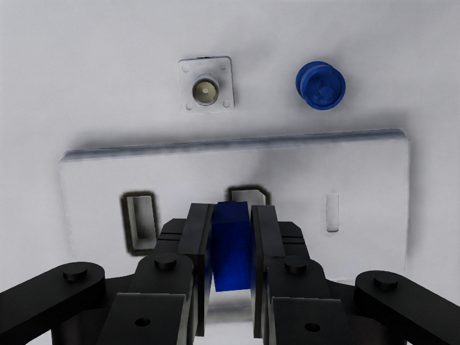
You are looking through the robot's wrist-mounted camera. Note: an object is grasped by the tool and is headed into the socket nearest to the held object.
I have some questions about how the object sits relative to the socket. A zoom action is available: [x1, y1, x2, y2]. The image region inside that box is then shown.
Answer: [180, 180, 300, 300]
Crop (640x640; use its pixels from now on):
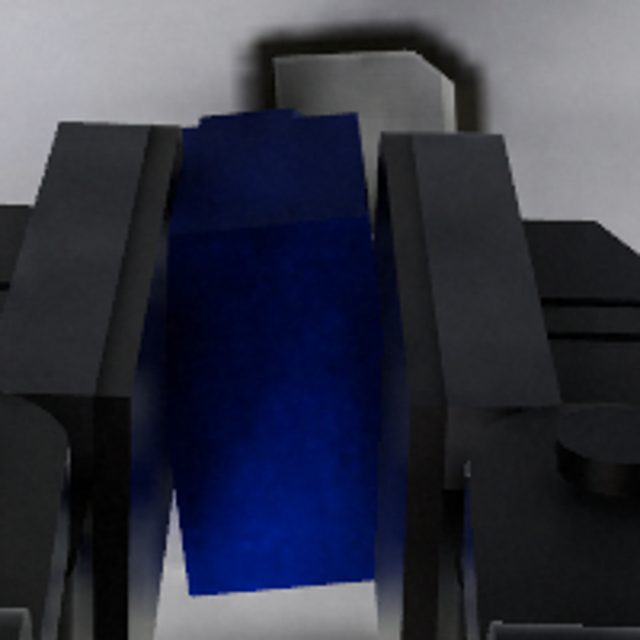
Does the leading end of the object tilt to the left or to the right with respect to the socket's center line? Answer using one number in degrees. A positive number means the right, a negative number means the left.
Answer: 0.4
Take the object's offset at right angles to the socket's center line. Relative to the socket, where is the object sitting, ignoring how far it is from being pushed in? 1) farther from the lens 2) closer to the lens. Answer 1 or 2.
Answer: 2
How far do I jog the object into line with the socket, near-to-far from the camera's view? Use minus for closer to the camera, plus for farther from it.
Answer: +0.6 mm
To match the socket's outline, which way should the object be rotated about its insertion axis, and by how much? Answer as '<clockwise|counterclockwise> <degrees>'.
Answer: clockwise 2.5
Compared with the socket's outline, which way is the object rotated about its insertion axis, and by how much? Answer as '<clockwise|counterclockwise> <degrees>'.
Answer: counterclockwise 2.5
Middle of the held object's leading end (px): (277, 237)
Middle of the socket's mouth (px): (372, 200)
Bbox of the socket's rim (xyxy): [275, 52, 465, 344]
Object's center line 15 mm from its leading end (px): (278, 332)
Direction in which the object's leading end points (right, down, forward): [0.00, -0.27, 0.96]
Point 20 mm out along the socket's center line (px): (387, 330)
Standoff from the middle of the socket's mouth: 0.66 cm
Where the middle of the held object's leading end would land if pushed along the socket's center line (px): (276, 197)
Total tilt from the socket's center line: 1.5°
